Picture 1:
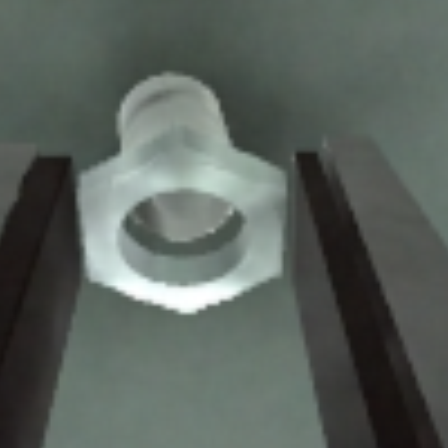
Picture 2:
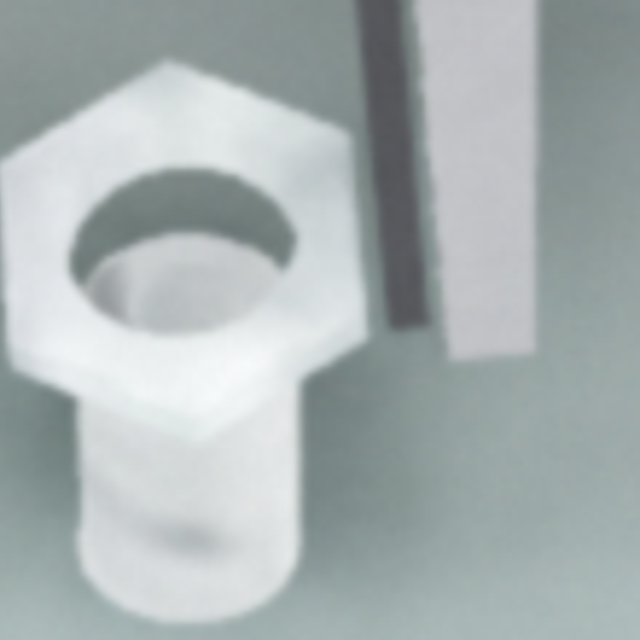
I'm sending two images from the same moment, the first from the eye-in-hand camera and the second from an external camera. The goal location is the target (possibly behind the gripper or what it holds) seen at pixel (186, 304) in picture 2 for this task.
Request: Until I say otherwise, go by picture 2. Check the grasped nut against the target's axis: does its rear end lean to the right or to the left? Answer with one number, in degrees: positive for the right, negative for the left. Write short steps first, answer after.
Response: Leading end at [184, 268]
10 mm back along its center line: [170, 166]
If it were straight, that would be at [182, 120]
The difference has a component of 12.7 px to the left
At about 21.19 px/mm, that's 12.7 / 21.19 = 0.6 mm
Its rear end leans asin(0.6 / 10) = 3° that way, so its leading end points to the right
Answer: -3

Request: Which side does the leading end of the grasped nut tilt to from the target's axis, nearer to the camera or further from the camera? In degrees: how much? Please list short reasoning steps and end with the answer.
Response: If it were straight, the grasped nut would be seen about 44° from end-on
It's seen about 29° from end-on
Its rear end leans 44 - 29 = 15° nearer to the camera, so its leading end points further from the camera
Answer: Further, 15°

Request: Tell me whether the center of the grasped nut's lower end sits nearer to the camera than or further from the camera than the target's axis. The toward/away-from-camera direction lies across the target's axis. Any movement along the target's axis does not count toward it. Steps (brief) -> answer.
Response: Picture 2: leading end at [184, 268], target at [186, 304]
Picture 1: leading end at [183, 212], target at [182, 190]
Let g be the gap along the axis, d the offset away from picture 2's camera, and s the offset to the right in picture 2
s ≈ -0.1 mm
In picture 2 it looks 1.8 mm out along the axis: 0.7 g + 0.72 d = 1.8
In picture 1 it looks 1.9 mm out along the axis: 0.43 g - 0.89 d + 0.15 s = 1.9
Solving: g = 3.2 mm, d = -0.6 mm
Answer: Nearer

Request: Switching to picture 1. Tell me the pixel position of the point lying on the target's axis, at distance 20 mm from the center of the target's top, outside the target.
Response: [202, 308]

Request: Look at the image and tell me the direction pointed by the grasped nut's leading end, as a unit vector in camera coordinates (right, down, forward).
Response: [-0.04, -0.64, 0.77]

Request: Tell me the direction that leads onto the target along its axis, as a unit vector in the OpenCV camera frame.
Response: [-0.11, -0.41, 0.91]

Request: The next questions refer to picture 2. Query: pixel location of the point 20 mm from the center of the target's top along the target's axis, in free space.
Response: [183, 5]

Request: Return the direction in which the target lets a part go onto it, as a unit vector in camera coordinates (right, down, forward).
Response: [0.01, 0.68, 0.73]

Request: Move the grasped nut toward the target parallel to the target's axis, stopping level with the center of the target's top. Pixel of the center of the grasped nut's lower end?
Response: [184, 313]

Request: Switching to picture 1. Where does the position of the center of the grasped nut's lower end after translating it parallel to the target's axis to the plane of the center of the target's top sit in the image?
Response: [181, 196]
